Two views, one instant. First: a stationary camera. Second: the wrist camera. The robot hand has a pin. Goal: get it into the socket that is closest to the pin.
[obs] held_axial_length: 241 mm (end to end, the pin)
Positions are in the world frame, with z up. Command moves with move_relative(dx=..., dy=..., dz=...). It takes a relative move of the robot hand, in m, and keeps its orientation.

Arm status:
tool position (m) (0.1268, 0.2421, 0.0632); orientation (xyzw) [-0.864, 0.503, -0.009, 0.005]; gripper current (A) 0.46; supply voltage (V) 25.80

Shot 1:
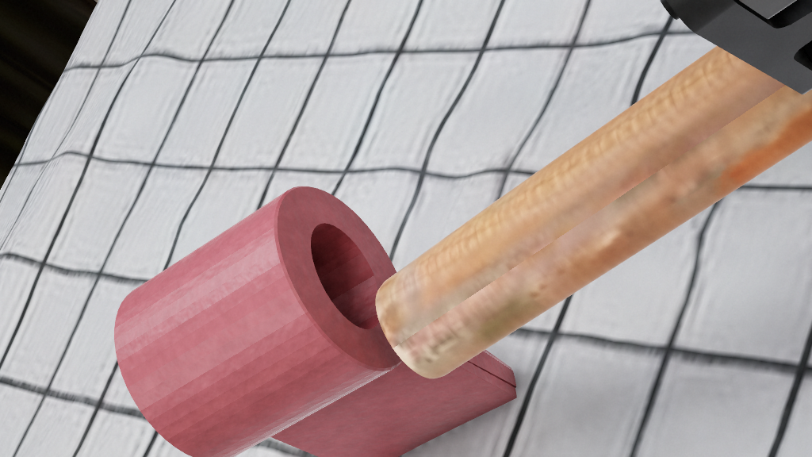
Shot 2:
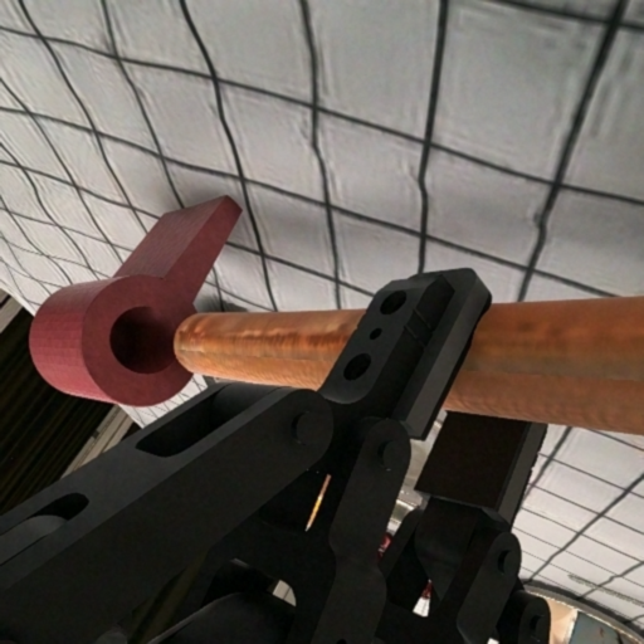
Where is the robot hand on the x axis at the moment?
0.1268
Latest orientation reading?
[-0.864, 0.503, -0.009, 0.005]
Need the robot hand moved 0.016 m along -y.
move_relative(dx=0.0000, dy=-0.0160, dz=0.0000)
